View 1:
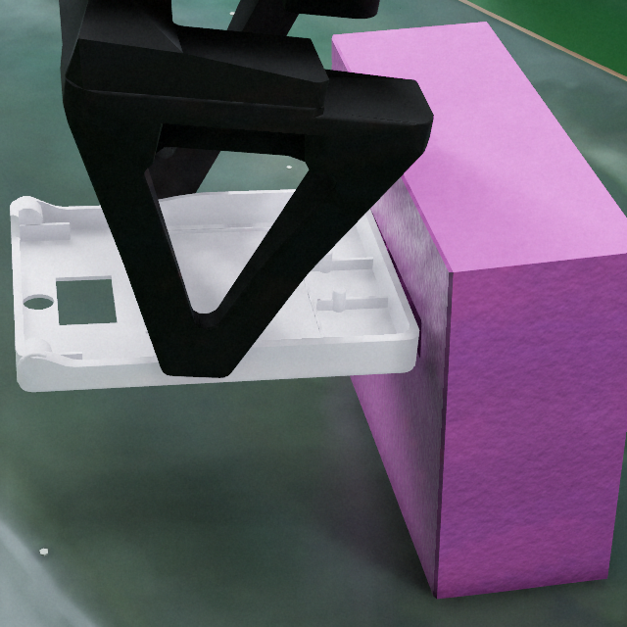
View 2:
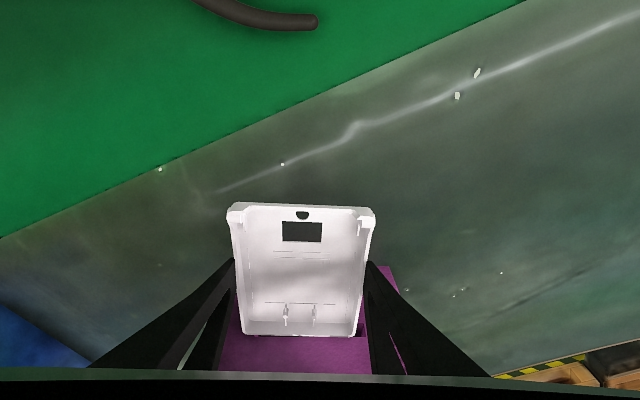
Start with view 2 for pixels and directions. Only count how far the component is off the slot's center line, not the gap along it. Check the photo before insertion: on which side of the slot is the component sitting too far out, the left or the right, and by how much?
The left, 6.9 mm

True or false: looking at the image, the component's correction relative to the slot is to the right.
True

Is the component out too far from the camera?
No

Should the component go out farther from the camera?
Yes

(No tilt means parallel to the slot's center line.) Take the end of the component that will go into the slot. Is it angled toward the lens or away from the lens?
Away from the lens

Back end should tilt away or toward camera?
away
